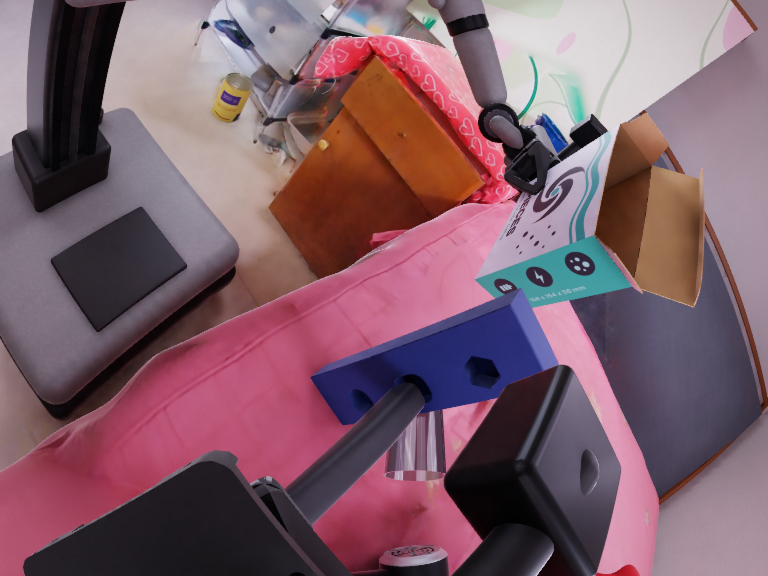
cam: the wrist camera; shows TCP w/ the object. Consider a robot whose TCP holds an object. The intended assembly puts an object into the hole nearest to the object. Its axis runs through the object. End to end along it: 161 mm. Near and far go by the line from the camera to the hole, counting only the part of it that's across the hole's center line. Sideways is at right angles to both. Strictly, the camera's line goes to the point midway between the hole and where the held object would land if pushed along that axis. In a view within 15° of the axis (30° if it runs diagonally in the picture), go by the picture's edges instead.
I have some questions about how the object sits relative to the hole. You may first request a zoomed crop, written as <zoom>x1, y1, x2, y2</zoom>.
<zoom>310, 330, 470, 490</zoom>
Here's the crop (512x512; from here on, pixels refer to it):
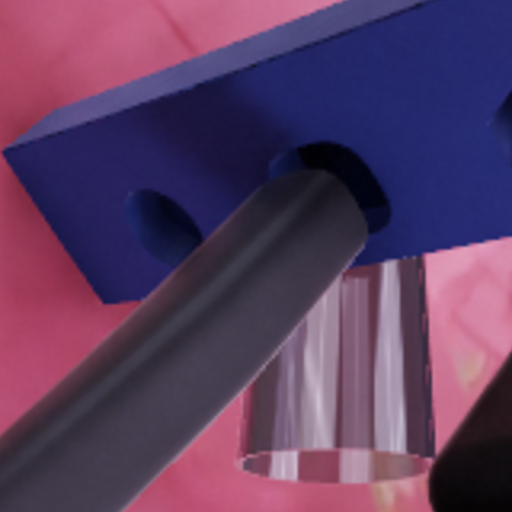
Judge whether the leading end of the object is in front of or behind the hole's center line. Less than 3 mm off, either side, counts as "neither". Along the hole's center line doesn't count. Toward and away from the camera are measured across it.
behind
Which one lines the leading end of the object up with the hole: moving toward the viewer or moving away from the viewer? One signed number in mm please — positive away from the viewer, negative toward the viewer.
-4.6
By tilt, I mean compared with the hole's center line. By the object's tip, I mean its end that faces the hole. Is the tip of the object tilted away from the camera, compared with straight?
Yes
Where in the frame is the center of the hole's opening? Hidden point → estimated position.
(328, 193)
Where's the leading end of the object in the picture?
(311, 215)
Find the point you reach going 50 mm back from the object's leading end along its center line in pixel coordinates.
(182, 357)
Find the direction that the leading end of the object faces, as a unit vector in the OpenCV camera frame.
[0.49, -0.28, 0.83]
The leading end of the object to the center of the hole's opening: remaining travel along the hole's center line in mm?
3.6 mm
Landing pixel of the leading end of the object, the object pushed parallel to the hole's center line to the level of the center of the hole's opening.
(320, 205)
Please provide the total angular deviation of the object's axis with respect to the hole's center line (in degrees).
8°
